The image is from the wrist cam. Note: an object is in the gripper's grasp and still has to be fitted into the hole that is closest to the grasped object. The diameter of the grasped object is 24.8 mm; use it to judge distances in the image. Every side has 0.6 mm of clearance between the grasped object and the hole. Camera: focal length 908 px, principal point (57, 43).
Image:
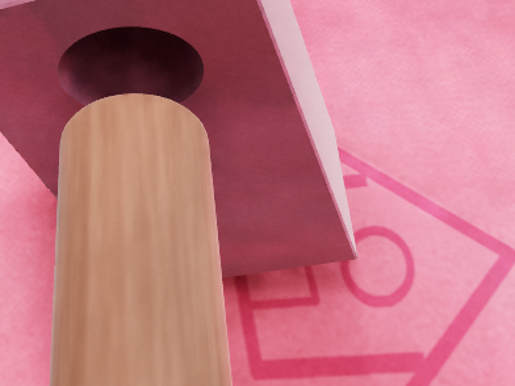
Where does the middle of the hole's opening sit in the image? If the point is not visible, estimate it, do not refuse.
(130, 73)

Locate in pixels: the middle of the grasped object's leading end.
(133, 133)

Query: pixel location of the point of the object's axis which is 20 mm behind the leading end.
(136, 236)

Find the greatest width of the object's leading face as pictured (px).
141

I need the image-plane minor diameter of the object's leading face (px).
87

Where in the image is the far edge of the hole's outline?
(131, 114)

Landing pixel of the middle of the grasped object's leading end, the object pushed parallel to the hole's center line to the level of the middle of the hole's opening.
(132, 75)

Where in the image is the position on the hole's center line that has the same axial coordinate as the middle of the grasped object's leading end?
(131, 132)

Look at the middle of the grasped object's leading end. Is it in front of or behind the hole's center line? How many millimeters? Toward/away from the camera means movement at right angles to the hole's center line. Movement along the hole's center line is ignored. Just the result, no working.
1 mm behind

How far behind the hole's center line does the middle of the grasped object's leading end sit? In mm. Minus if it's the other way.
1

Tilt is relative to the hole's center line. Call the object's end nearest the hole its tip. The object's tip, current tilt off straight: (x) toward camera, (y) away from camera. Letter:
y

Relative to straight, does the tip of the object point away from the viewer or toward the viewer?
away

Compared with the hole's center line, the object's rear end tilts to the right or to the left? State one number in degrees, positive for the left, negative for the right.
0
